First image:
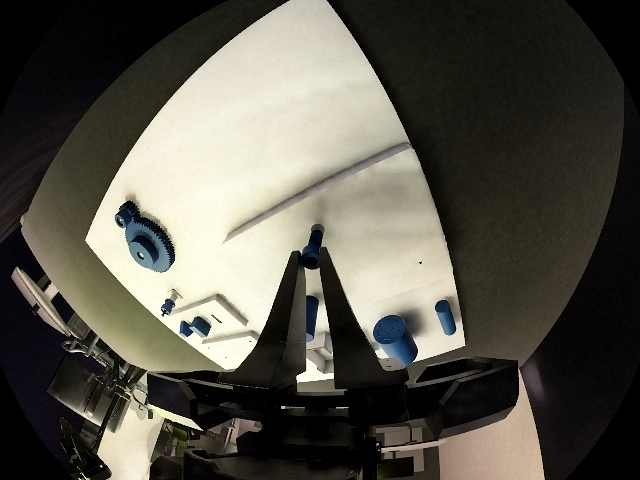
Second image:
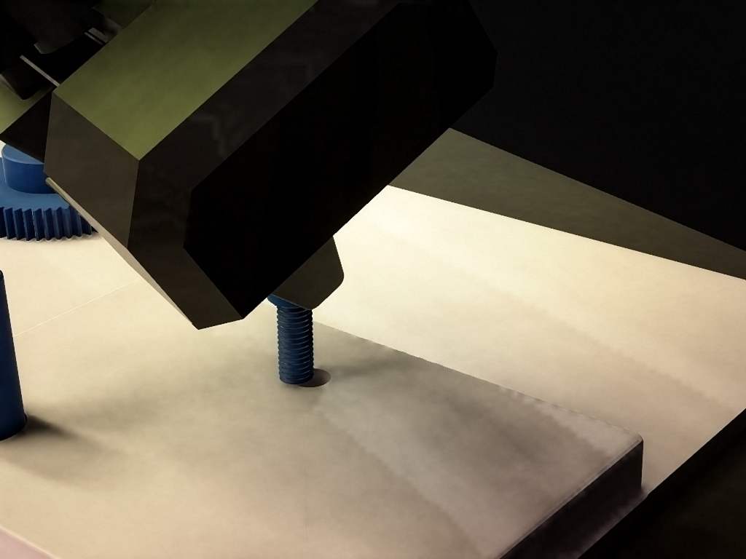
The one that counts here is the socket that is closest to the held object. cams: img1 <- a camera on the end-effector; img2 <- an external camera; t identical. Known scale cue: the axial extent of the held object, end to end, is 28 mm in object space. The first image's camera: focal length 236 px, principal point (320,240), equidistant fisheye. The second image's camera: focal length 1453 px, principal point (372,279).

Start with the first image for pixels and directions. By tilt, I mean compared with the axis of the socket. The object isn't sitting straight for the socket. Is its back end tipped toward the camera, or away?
Toward
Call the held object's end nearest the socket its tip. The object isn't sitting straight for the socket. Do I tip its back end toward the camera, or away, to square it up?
Away
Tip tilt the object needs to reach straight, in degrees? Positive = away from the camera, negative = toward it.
-1.7°
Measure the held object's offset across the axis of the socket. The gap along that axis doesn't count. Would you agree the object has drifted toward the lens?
No
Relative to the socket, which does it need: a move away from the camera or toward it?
toward
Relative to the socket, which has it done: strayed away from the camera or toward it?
away
